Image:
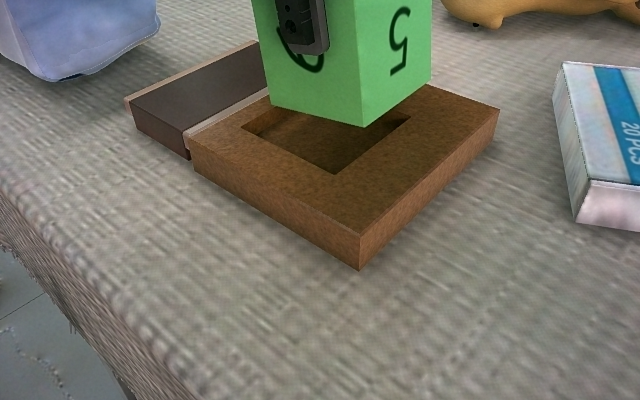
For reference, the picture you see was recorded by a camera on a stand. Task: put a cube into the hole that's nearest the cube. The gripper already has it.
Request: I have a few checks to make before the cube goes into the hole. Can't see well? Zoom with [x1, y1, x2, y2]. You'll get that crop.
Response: [190, 0, 550, 360]
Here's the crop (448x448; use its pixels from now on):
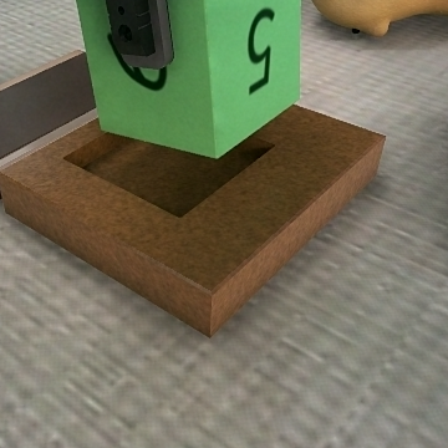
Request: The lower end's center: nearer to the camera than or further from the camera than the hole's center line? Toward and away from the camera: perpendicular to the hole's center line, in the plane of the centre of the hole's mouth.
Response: Further
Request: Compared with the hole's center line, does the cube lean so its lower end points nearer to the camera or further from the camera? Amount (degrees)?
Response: Nearer, 6°
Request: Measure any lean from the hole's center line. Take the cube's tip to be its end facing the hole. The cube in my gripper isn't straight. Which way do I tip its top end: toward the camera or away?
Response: Toward the camera.
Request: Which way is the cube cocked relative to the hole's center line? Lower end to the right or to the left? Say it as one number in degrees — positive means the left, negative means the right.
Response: -6
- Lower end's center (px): [200, 115]
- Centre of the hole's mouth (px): [169, 151]
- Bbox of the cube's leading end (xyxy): [100, 81, 300, 160]
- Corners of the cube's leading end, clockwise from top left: [100, 131], [187, 81], [300, 99], [217, 160]
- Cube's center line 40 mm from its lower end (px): [192, 26]
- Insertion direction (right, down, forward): [0.02, 0.75, 0.66]
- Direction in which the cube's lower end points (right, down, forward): [0.12, 0.81, 0.57]
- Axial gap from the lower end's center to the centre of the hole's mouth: 12.2 mm
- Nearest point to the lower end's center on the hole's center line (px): [169, 128]
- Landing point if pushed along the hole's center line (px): [200, 138]
